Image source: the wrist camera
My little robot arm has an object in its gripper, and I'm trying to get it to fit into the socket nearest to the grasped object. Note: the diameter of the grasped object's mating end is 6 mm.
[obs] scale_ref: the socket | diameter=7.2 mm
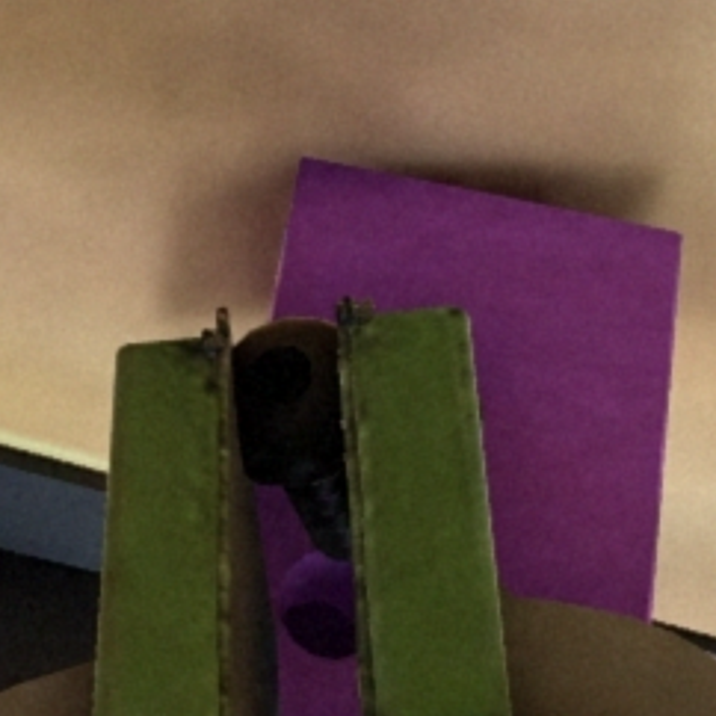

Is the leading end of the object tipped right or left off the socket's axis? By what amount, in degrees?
right, 21°
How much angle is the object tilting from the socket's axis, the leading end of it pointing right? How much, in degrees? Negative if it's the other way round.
21
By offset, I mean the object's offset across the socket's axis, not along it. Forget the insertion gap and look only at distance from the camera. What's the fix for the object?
Move it toward the camera.
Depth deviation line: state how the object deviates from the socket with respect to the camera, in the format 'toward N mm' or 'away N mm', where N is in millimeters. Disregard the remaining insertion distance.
away 2.5 mm
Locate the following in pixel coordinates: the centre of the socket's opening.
(331, 603)
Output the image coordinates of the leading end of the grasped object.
(354, 524)
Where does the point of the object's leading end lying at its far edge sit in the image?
(368, 482)
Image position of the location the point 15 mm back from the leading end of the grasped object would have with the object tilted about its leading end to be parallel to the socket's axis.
(381, 442)
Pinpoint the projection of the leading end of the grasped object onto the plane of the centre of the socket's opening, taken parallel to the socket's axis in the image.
(340, 567)
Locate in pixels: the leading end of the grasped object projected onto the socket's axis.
(345, 562)
